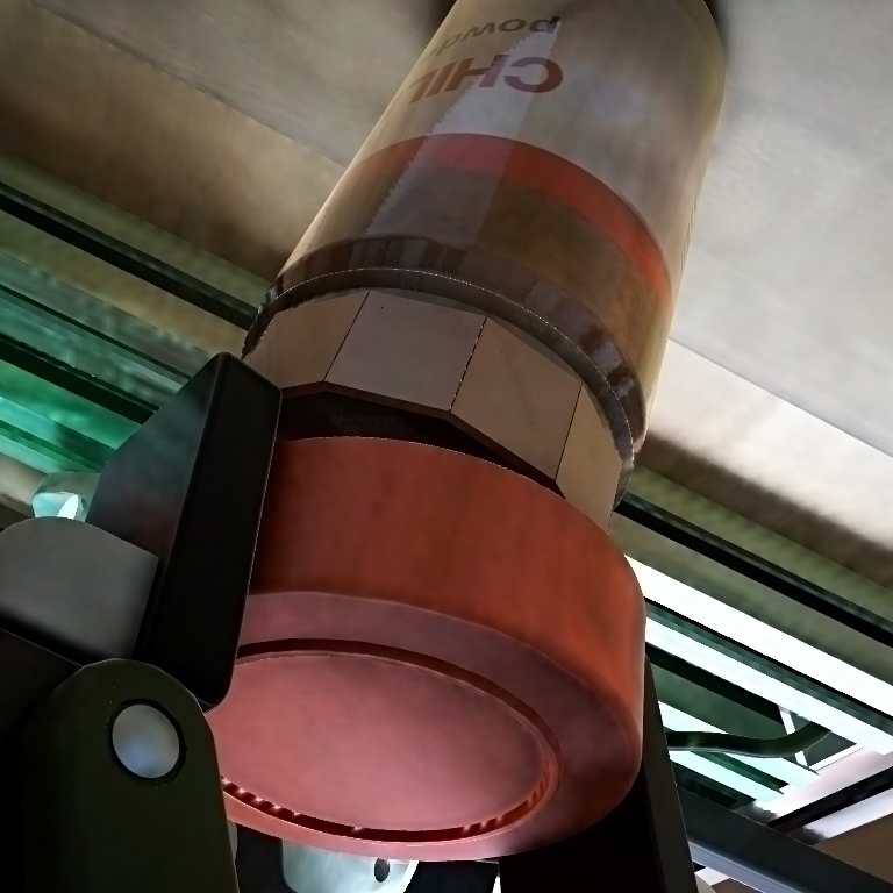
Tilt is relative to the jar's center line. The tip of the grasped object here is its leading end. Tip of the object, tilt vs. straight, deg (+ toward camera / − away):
-6°
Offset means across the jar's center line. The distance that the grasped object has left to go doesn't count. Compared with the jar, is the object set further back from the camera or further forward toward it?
Further back
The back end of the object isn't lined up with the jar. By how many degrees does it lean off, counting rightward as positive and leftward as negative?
+8°
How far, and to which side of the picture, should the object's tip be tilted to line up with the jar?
8° to the right
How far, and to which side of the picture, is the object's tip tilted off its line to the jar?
8° to the left
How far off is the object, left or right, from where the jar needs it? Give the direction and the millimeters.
3.5 mm right
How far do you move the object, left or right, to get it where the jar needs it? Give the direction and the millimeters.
3.5 mm left
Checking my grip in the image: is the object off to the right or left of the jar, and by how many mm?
Right, 3.5 mm
